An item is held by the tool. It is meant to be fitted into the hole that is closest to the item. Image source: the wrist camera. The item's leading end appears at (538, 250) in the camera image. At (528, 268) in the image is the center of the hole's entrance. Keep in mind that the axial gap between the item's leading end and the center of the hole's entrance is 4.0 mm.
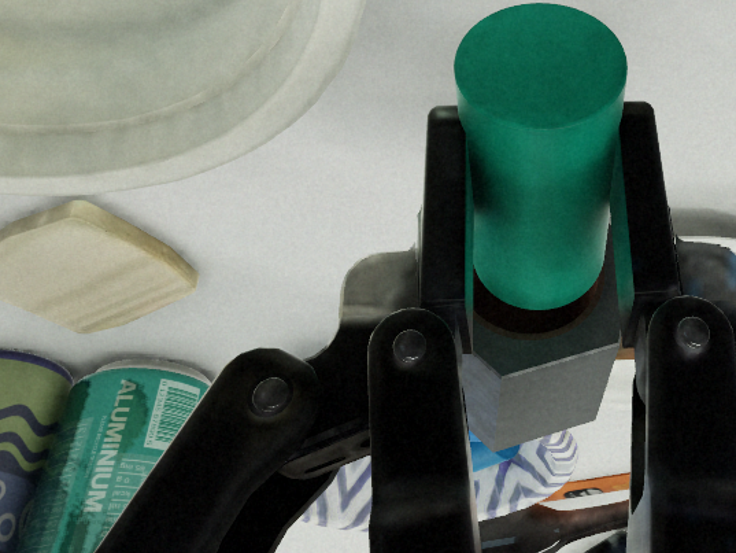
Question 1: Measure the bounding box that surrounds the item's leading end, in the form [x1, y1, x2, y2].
[472, 195, 604, 311]

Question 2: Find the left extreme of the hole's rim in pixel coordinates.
(458, 258)

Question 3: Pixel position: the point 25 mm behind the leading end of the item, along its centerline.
(539, 183)

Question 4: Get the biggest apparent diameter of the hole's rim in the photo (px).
141

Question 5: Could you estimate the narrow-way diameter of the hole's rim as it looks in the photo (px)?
123

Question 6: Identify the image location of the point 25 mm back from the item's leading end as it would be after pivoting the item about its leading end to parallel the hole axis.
(548, 180)

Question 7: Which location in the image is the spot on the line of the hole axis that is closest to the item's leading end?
(529, 258)

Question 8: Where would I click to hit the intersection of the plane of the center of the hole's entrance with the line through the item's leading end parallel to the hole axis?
(536, 260)

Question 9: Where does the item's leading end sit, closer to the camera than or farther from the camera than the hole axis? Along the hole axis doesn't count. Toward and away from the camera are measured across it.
farther

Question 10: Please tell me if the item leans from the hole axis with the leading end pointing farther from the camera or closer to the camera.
farther

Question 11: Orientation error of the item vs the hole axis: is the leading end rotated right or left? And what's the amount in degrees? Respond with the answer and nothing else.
4° right

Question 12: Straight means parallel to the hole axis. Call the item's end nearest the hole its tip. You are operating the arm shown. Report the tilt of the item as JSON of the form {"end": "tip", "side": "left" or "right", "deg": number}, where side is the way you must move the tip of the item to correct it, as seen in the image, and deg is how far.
{"end": "tip", "side": "left", "deg": 4}
